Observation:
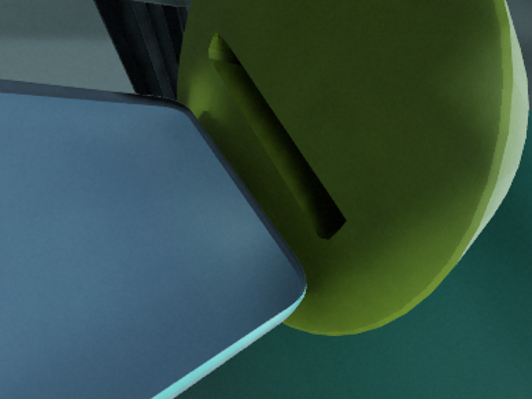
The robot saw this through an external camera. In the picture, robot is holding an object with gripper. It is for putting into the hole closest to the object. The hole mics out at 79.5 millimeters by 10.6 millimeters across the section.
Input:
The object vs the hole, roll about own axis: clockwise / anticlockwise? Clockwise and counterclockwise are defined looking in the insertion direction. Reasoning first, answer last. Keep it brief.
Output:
Across its leading end, its midline runs from (186, 111) to (306, 283)
Matched to the hole, that would run from (190, 99) to (297, 293)
So it's rolled about 8° anticlockwise
=> anticlockwise
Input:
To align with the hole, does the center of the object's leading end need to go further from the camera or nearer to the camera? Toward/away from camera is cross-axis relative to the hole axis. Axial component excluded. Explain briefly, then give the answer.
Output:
Leading end at (235, 181), hole at (262, 120)
Gap along the axis ≈ 7.7 mm
Pushed straight in, it lands at (258, 178)
Its miss has a component of 6.8 px further from the camera
Scale that way ≈ 1.99 px/mm
Offset = 6.8 / 1.99 = 3.4 mm
=> nearer
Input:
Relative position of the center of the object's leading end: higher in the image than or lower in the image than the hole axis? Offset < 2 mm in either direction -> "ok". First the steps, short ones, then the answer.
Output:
Leading end at (235, 181), hole at (262, 120)
Gap along the axis ≈ 7.7 mm
Pushed straight in, it lands at (258, 178)
Its miss has a component of 57.9 px toward the bottom of the picture
Scale that way ≈ 3.32 px/mm
Offset = 57.9 / 3.32 = 17.4 mm
=> lower
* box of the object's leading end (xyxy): [184, 106, 310, 283]
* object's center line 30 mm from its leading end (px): (95, 200)
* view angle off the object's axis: 59°
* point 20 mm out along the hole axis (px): (190, 114)
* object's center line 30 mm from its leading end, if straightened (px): (94, 198)
